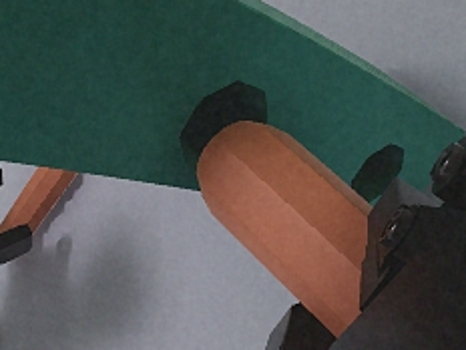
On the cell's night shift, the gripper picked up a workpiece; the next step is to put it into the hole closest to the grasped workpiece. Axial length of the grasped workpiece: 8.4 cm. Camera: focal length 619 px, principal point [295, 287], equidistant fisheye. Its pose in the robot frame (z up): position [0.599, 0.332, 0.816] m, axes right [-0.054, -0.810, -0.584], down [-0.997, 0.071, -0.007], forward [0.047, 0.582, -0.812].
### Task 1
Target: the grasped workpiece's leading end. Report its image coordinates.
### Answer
[224, 150]
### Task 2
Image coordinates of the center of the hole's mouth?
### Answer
[225, 128]
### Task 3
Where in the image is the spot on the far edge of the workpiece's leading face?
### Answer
[238, 163]
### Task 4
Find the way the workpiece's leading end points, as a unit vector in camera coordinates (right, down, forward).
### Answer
[-0.69, -0.67, 0.26]
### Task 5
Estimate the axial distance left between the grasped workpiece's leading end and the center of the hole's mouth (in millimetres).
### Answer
6.9
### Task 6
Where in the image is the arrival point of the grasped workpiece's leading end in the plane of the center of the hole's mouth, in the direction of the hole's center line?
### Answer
[204, 131]
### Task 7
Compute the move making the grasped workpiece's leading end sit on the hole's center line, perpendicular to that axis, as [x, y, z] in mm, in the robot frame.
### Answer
[1.3, -1.3, -4.6]
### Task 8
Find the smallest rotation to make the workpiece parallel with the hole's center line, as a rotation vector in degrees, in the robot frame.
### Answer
[-8, 8, 2]
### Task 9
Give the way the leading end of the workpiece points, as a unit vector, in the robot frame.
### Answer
[0.72, 0.66, 0.19]
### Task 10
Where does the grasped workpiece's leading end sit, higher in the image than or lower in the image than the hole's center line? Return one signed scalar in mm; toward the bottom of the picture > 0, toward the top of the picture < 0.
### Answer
3.2
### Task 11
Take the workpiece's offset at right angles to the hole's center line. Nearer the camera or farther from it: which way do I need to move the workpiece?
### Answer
Farther from it.
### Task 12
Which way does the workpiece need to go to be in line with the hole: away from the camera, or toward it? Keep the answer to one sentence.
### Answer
It needs to go away from the camera.
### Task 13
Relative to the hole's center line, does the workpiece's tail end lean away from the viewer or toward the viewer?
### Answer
Away
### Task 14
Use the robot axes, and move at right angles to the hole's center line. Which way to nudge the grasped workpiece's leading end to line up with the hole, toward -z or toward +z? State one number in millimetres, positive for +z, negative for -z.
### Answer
-4.6
